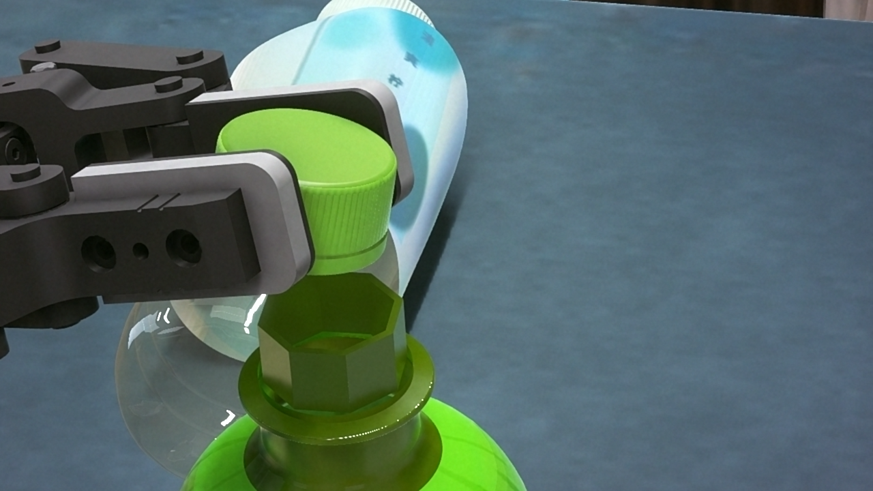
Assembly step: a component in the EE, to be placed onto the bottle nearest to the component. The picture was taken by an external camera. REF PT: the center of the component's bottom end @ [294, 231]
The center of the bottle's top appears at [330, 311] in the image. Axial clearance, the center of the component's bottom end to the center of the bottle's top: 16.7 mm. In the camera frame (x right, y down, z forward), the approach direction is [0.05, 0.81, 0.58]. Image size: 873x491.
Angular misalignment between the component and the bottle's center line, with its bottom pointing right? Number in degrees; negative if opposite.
-13
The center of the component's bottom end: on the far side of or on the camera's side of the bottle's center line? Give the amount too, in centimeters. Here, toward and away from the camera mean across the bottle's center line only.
far side, 0.06 cm
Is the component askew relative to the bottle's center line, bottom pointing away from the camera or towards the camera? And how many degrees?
towards, 7°
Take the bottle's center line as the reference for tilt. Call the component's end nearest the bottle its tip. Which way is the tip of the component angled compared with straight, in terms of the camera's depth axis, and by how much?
Toward the camera, 7°
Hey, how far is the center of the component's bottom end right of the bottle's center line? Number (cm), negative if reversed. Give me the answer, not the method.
-0.46
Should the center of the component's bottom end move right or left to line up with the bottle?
right
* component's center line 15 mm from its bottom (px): [308, 150]
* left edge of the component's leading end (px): [203, 221]
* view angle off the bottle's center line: 54°
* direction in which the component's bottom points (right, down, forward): [-0.16, 0.88, 0.45]
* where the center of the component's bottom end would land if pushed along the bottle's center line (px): [302, 312]
